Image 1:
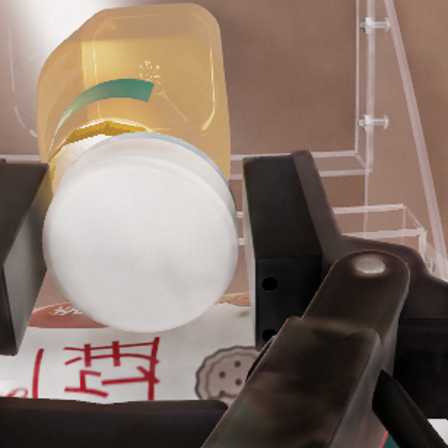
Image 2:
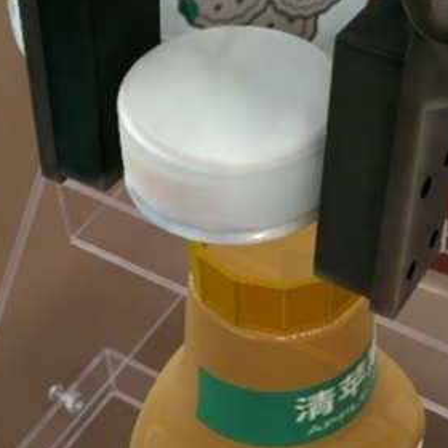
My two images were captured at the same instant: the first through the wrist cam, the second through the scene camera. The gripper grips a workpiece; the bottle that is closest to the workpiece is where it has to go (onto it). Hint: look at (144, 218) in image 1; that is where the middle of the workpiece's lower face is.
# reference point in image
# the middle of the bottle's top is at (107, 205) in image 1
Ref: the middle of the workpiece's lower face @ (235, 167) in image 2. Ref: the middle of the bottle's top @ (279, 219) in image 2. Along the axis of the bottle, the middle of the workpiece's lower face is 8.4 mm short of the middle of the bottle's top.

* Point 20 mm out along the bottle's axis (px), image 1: (96, 239)
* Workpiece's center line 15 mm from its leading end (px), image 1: (139, 246)
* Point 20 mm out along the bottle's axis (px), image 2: (280, 133)
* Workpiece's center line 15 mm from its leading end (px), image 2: (233, 98)
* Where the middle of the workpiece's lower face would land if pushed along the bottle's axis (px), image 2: (236, 202)
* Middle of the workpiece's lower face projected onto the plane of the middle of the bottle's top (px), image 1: (147, 204)

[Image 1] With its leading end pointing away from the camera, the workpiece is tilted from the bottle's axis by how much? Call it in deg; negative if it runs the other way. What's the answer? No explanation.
-1

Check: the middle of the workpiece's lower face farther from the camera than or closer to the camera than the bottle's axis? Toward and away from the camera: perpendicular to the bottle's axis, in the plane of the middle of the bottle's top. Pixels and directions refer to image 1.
Closer

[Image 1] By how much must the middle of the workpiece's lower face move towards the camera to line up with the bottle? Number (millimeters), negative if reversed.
-2.6
